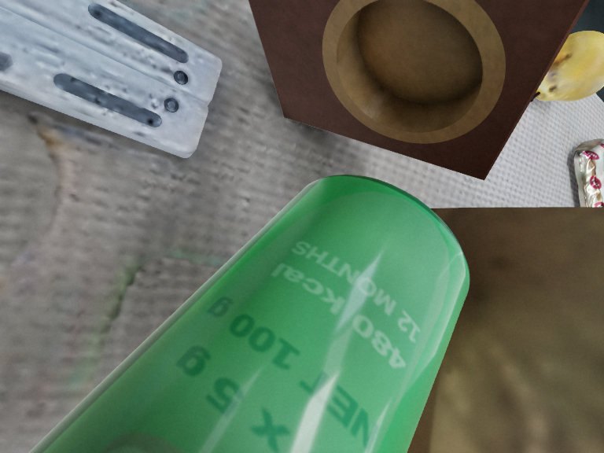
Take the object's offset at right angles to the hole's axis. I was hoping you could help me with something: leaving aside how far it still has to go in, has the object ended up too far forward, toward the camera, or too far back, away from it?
forward
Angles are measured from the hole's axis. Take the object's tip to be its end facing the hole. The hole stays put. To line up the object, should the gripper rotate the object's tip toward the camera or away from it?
Rotate the tip 17° toward the camera.
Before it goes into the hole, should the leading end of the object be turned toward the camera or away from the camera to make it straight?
toward
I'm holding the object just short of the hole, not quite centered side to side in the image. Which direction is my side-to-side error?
Rightward.
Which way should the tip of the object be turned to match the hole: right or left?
Left
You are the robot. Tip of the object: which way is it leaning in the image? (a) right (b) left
a
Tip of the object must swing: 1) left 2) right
1
